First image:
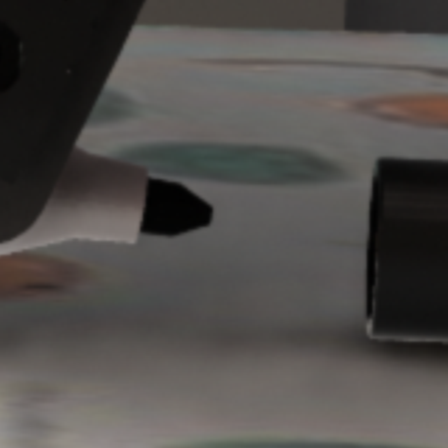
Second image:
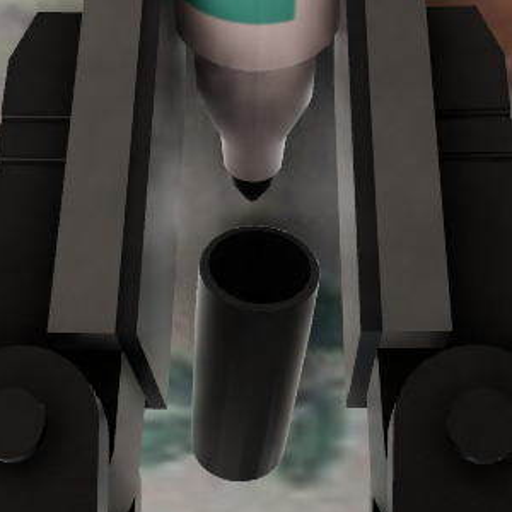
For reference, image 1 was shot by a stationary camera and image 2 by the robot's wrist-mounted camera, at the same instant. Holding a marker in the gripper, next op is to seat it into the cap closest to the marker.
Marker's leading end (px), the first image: x=210, y=215
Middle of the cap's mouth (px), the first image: x=372, y=248
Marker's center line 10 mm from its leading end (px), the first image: x=92, y=197
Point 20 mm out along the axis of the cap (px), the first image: x=133, y=237
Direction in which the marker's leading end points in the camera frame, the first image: [0.98, 0.16, 0.11]
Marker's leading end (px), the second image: x=252, y=196
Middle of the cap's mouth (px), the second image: x=259, y=266
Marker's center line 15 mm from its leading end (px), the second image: x=254, y=101
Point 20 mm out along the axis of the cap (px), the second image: x=275, y=141
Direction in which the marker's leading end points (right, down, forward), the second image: [-0.01, 0.65, 0.76]
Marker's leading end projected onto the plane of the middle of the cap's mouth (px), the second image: x=242, y=279
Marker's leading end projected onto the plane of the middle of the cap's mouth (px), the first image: x=375, y=222
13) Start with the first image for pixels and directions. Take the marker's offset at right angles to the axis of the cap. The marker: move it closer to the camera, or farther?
Farther
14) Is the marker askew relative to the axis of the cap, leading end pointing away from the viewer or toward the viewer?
Away
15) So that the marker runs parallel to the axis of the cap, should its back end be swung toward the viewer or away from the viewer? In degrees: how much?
5.1 degrees away
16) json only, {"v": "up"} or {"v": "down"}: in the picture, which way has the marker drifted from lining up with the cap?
{"v": "up"}
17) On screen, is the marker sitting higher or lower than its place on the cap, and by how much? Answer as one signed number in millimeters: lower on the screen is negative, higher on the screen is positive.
+2.1 mm
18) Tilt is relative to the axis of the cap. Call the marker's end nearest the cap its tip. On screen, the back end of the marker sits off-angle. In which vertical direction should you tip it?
Down
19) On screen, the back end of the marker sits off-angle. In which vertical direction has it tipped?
Up
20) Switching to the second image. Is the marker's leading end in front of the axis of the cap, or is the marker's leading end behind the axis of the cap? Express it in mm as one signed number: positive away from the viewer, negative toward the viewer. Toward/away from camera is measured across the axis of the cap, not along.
-2.6
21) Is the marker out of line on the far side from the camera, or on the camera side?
On the camera side, 2.6 mm.
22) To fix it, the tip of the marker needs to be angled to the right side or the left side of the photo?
It needs to be angled to the left side.
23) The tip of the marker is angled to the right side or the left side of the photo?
It is angled to the right side.
